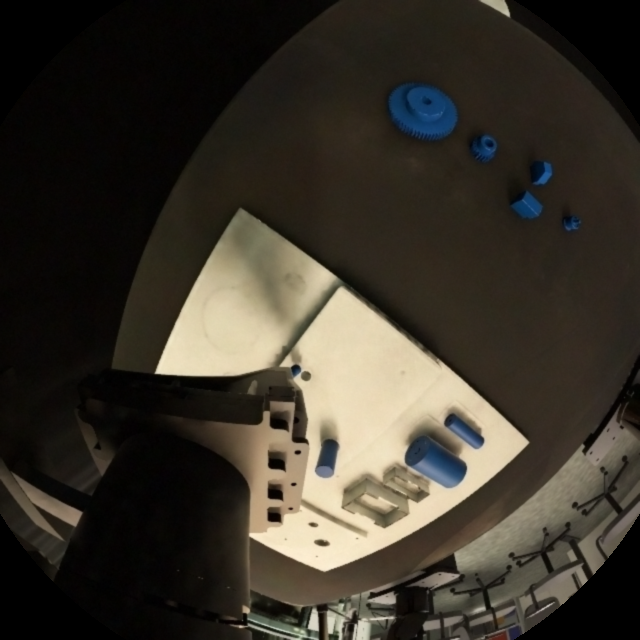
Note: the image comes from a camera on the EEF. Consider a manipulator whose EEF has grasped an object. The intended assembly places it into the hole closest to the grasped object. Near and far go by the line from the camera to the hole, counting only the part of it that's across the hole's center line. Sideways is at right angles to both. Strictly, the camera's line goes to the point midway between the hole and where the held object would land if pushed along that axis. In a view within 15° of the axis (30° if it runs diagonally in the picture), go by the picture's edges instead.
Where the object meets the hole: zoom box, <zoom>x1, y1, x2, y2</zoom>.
<zoom>260, 320, 360, 420</zoom>
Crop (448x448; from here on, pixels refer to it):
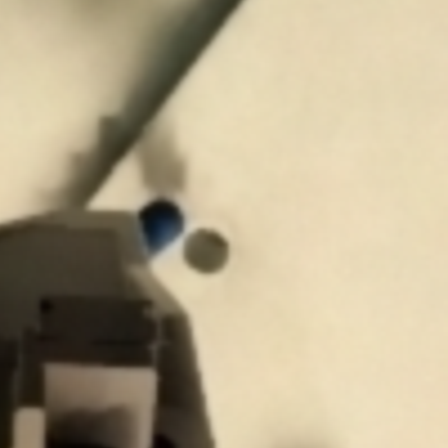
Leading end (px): [164, 219]
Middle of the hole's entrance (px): [205, 251]
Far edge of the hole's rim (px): [193, 270]
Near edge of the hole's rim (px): [217, 233]
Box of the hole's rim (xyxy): [181, 229, 229, 273]
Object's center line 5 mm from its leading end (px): [152, 228]
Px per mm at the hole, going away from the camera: 4.9
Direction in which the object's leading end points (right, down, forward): [0.32, -0.17, 0.93]
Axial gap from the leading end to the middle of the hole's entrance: 7 mm
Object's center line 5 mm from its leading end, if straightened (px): [157, 229]
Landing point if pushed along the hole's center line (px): [173, 205]
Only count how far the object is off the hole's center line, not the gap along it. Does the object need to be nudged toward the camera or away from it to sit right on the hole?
Away from it
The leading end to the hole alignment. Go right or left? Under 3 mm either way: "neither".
Right
